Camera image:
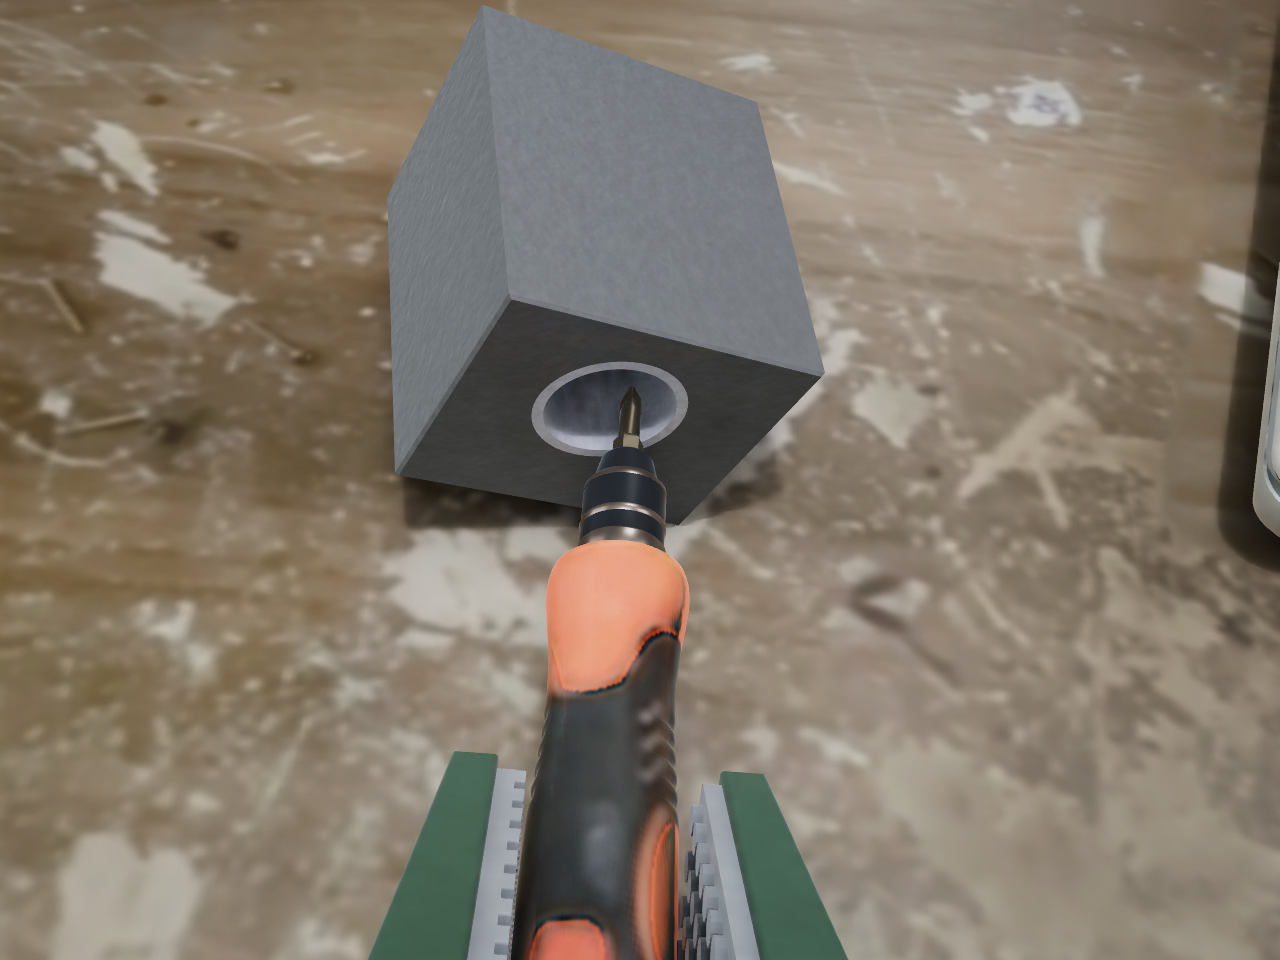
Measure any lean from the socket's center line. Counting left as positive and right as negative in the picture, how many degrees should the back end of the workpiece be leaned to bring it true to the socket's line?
-9°

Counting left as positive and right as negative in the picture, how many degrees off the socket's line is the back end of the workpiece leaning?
9°

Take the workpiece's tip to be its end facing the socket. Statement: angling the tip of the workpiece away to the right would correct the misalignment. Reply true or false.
false

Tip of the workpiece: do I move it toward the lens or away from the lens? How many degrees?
Toward the lens, 4°

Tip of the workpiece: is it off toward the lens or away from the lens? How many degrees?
Away from the lens, 4°

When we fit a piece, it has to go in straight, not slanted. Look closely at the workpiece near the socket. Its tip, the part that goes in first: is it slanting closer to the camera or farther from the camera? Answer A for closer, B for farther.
B

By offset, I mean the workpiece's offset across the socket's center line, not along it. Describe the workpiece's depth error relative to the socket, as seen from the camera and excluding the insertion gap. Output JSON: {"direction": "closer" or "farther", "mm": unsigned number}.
{"direction": "closer", "mm": 5.3}

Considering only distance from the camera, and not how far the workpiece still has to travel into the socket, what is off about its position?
It is too close to the camera

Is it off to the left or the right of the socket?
right

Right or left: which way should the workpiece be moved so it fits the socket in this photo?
left
